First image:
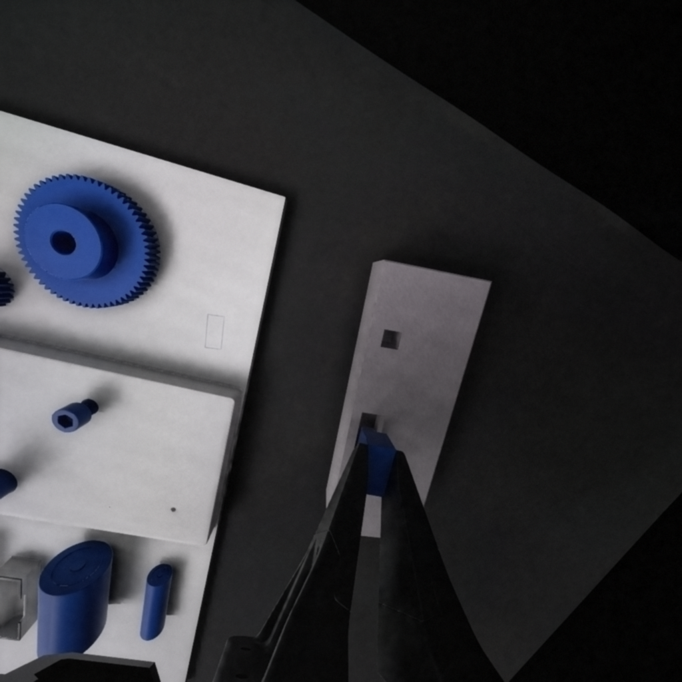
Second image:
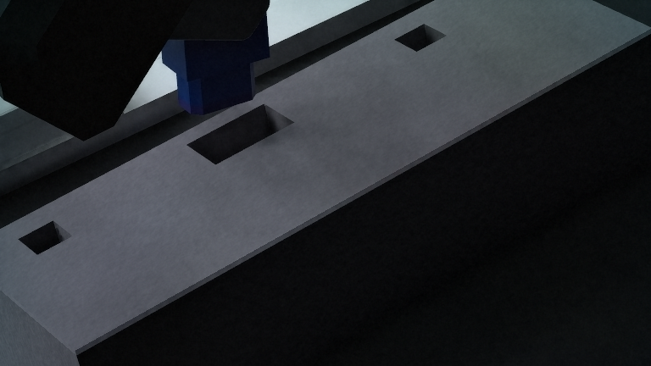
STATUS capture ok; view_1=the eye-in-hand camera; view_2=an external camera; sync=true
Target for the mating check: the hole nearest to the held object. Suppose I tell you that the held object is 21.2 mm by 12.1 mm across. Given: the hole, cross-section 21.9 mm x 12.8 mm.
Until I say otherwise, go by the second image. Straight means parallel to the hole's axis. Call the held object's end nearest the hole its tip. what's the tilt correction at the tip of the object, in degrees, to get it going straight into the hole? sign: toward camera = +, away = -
-4°
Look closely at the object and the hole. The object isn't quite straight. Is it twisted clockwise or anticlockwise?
clockwise
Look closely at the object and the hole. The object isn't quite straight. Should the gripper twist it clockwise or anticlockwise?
anticlockwise
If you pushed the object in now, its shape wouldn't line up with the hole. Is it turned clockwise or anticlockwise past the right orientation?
It's turned clockwise past it.
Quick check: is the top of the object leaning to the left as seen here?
No.
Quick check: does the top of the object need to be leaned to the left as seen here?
Yes.
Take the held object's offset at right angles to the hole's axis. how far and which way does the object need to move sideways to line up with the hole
2.8 mm right
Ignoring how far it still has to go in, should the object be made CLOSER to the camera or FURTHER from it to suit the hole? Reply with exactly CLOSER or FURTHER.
CLOSER
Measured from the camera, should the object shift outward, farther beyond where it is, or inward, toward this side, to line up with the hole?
Inward
